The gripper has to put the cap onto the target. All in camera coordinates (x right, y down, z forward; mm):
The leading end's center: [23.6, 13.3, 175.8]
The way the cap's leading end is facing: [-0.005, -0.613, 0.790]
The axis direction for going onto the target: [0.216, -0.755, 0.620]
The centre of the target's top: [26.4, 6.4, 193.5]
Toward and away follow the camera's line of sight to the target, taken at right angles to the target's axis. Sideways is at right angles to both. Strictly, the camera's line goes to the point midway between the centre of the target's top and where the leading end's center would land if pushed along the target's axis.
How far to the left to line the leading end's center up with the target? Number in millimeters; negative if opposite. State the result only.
0.9
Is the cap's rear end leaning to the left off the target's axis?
no
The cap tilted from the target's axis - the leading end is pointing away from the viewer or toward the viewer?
away
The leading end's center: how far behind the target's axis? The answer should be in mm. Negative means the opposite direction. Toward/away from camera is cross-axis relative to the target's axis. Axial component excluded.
-9.3
